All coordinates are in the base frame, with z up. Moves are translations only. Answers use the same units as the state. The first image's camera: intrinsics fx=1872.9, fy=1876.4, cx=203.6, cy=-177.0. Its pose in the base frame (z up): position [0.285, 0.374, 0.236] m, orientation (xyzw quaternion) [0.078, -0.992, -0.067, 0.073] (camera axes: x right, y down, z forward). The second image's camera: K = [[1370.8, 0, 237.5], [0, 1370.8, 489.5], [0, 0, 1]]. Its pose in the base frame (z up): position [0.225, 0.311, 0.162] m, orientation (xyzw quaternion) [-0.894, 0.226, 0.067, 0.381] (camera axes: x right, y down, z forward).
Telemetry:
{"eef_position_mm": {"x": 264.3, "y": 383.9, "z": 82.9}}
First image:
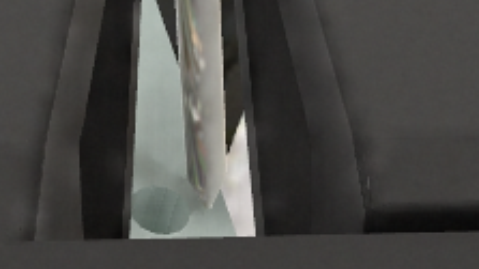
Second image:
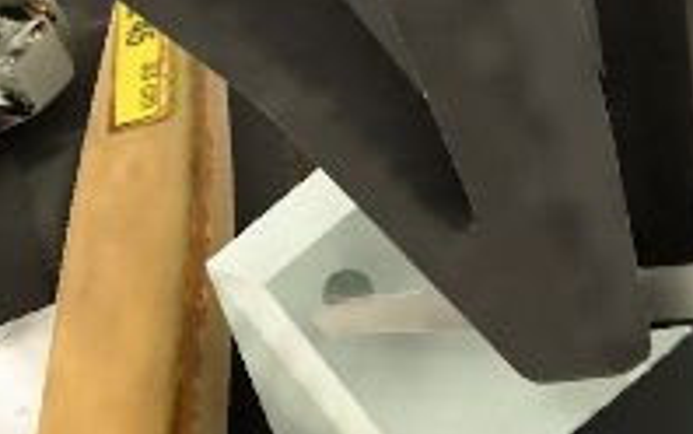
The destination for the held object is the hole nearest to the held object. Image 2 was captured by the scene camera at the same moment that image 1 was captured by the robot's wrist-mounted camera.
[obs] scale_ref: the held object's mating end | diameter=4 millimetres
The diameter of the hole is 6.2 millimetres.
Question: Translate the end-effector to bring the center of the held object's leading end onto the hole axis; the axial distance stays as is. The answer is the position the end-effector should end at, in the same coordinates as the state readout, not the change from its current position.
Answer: {"x": 269.1, "y": 384.2, "z": 83.5}
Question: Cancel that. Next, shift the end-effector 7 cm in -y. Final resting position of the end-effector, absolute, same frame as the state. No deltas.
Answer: {"x": 264.3, "y": 313.9, "z": 82.9}
